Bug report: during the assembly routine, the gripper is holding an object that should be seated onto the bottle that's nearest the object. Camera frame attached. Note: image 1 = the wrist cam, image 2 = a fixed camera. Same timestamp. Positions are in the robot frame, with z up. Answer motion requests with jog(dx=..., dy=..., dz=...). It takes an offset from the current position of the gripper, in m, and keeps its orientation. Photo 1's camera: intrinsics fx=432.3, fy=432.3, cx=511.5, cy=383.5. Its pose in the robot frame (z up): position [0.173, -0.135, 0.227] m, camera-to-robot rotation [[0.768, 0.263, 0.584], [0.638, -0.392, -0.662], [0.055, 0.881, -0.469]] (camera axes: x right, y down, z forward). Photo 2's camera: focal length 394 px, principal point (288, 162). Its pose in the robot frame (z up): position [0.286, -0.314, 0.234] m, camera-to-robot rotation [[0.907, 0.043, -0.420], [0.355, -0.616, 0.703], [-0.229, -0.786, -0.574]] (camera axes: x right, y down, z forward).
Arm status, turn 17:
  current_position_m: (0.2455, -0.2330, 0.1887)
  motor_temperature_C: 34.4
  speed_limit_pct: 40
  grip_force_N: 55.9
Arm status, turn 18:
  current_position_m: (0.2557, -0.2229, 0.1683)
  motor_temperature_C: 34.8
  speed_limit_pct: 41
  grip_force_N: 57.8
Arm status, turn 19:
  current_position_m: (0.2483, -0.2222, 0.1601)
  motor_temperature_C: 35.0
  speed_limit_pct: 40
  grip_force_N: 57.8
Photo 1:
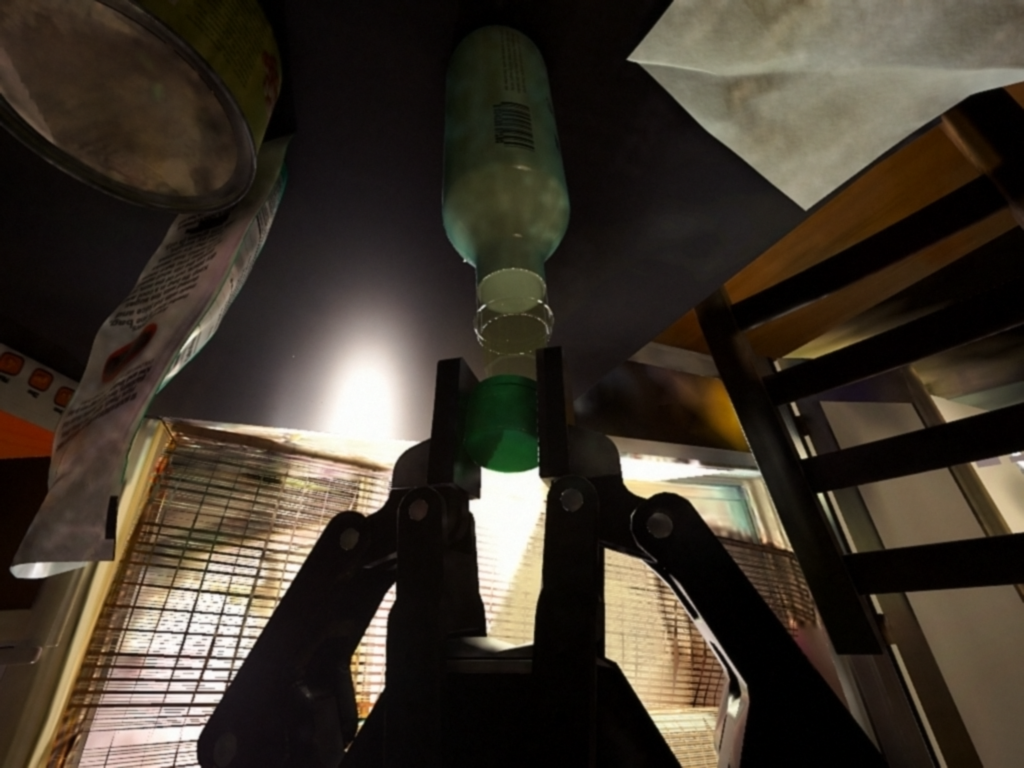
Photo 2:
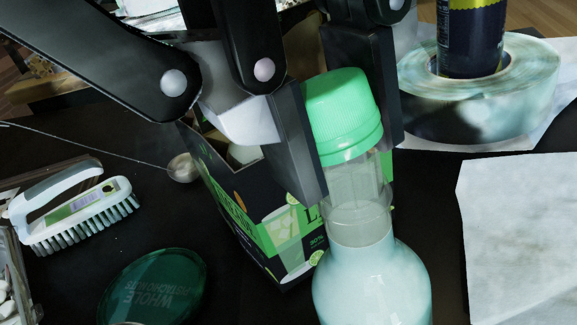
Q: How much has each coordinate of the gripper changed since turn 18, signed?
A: (-0.0074, 0.0007, -0.0082)
